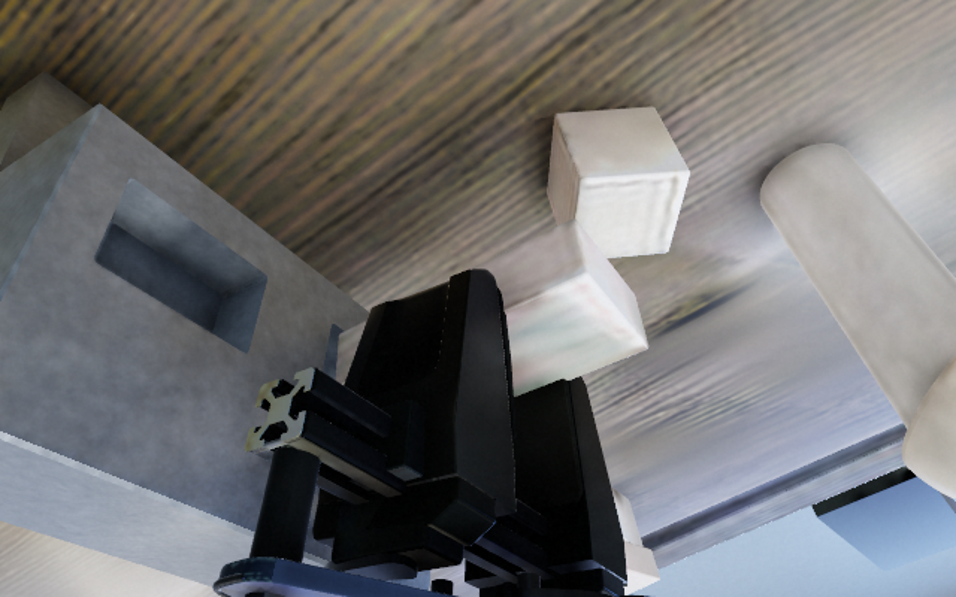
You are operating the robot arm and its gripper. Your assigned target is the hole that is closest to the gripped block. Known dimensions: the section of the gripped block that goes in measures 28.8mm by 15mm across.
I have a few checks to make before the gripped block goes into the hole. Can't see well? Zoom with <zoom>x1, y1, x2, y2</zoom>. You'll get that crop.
<zoom>70, 47, 620, 597</zoom>
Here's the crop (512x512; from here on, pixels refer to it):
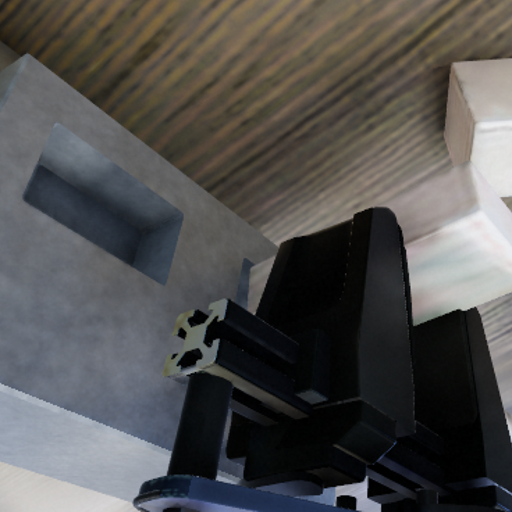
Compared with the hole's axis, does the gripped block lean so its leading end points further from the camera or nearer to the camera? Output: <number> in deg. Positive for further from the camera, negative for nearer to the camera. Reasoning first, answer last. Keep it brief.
If it were straight, the gripped block would be seen about 53° from end-on
It's seen about 58° from end-on
Its back end leans 58 - 53 = 5° further from the camera, so its leading end points nearer to the camera
Answer: -5
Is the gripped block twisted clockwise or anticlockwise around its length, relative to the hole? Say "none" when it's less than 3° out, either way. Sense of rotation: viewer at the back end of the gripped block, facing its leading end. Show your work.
Across its leading end, its midline runs from (285, 345) to (287, 294)
Matched to the hole, that would run from (286, 345) to (287, 294)
So it's rolled about 0°
Answer: none
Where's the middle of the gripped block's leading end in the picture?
(286, 319)
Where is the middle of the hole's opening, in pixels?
(282, 320)
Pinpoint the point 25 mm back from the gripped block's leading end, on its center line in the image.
(371, 281)
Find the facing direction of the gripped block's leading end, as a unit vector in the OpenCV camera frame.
[-0.84, 0.39, 0.38]
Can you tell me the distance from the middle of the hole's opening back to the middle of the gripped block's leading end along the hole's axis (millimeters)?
1.3
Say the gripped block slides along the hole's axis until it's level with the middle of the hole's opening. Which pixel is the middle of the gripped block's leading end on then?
(282, 320)
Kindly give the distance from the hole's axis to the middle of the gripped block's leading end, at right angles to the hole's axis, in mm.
0.1
